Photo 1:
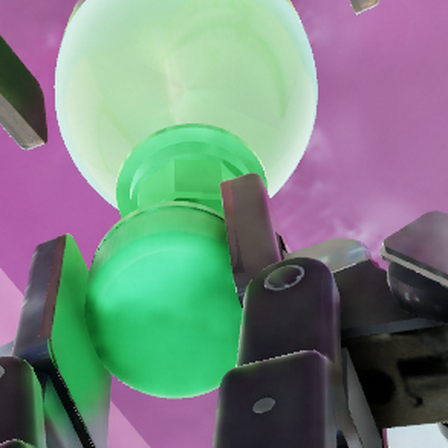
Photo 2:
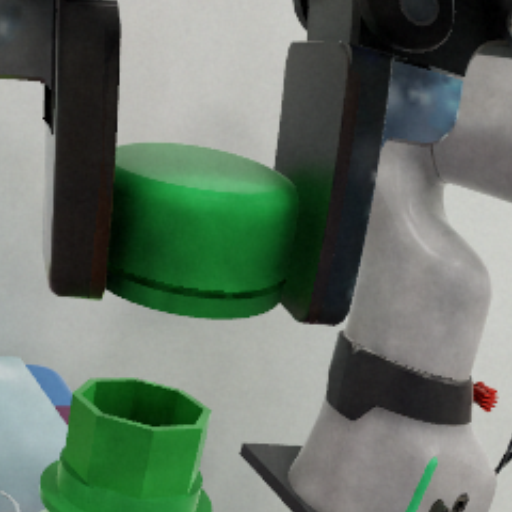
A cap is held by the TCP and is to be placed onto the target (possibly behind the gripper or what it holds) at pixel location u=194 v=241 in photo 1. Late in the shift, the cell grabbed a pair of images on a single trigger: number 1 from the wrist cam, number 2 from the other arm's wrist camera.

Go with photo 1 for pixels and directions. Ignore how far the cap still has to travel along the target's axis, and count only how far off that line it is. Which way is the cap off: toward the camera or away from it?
Toward the camera, 8.8 mm.

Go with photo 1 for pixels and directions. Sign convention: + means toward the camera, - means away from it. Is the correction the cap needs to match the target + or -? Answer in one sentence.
The correction is -.

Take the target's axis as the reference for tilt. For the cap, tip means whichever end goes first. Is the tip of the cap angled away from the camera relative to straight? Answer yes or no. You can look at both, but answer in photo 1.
yes

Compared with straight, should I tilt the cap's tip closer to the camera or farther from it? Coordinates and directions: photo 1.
Closer to the camera.

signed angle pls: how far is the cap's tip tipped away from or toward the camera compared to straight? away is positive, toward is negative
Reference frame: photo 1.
+14°

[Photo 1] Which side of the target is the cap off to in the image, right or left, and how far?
Left, 3.8 mm

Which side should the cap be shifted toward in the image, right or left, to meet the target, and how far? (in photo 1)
Right, 3.8 mm

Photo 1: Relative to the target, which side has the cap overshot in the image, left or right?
Left
